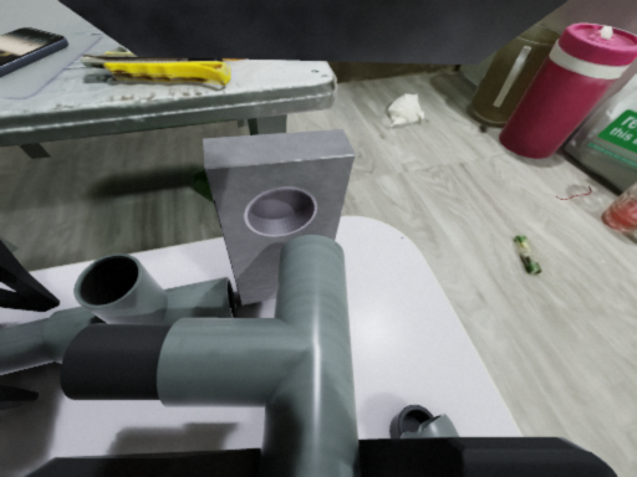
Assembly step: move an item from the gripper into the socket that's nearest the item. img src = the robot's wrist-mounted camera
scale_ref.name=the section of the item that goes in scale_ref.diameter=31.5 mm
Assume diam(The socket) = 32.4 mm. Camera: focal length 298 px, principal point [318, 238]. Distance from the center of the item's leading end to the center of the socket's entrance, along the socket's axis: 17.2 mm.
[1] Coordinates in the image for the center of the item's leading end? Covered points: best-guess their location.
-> [312, 255]
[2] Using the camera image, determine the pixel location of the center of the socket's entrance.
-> [281, 213]
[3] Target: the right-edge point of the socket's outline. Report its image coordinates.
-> [314, 205]
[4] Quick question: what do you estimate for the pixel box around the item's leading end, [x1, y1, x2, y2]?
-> [280, 234, 344, 272]
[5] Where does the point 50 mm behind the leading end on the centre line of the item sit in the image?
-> [311, 358]
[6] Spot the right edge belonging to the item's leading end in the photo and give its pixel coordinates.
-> [344, 252]
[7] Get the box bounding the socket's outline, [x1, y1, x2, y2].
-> [247, 189, 314, 234]
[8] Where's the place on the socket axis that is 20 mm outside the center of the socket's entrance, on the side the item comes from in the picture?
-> [290, 247]
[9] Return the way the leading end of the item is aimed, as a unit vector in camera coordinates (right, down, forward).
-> [0.00, -0.76, 0.65]
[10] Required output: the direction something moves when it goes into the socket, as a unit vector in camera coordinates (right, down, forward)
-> [-0.25, -0.79, 0.56]
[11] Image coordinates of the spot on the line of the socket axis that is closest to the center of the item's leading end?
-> [288, 242]
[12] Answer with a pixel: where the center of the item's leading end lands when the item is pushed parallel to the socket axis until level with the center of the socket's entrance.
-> [304, 228]
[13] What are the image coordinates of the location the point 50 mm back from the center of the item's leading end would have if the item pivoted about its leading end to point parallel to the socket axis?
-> [342, 357]
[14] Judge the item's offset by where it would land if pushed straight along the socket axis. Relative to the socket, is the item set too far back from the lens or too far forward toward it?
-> Too far back from the lens, 16 mm.
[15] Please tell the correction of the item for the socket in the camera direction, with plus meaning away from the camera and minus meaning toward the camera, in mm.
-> -16 mm
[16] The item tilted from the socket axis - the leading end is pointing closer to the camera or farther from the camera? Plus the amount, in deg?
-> Farther, 7°
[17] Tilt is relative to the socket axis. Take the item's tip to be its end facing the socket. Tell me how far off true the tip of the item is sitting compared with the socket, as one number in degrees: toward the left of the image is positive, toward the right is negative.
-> -14°
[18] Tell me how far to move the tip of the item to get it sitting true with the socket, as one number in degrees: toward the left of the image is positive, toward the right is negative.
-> 14°
